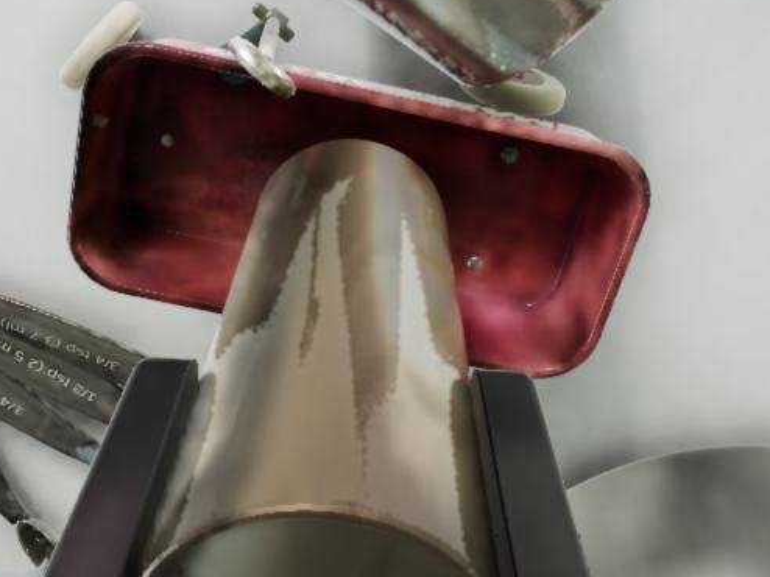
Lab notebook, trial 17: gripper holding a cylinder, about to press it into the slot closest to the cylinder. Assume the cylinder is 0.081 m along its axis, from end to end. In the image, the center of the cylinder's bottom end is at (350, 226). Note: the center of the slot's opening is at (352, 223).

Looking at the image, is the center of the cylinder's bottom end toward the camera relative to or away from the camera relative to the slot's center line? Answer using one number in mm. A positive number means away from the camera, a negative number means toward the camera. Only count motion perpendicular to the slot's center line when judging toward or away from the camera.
0

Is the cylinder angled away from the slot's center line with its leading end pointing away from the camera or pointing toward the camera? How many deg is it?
Away, 1 degree

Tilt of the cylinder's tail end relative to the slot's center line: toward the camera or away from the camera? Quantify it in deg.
Toward, 1 degree
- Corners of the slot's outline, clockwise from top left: (98, 44), (656, 167), (574, 380), (71, 275)
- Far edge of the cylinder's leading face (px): (343, 308)
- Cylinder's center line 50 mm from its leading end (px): (334, 417)
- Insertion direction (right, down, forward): [0.04, -0.35, 0.93]
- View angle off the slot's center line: 27 degrees
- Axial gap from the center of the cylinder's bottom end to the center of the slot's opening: 1 mm
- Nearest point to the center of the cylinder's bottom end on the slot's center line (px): (351, 227)
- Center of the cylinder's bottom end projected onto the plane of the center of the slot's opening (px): (351, 222)
